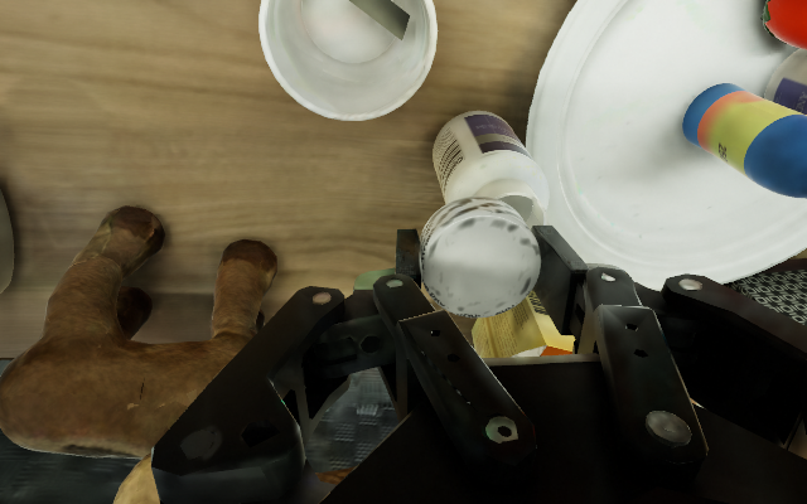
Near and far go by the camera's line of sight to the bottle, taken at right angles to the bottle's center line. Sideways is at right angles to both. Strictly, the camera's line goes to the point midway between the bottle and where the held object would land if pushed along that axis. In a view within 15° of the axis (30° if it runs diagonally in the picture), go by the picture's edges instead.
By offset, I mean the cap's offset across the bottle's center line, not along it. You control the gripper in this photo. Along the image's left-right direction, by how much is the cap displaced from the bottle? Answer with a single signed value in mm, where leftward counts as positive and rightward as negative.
+15.5 mm
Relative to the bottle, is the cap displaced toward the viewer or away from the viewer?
Toward the viewer
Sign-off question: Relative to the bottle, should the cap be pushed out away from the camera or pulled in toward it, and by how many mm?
Out away from the camera, 16.6 mm
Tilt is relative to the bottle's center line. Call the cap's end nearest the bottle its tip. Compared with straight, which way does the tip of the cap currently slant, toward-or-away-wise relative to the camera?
Away from the camera
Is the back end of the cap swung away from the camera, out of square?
No
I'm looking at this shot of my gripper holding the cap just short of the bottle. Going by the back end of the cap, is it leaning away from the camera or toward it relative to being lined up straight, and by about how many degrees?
Toward the camera, 9°
